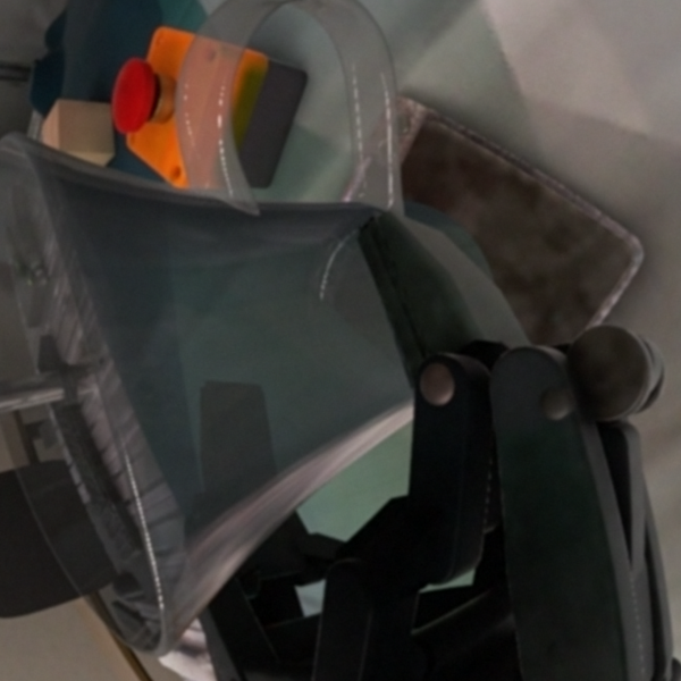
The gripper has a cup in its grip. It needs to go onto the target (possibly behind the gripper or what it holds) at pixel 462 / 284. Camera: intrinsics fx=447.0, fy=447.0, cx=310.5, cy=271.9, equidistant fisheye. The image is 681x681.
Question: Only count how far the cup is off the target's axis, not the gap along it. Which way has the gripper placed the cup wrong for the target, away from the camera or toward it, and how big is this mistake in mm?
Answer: Away from the camera, 11.8 mm.
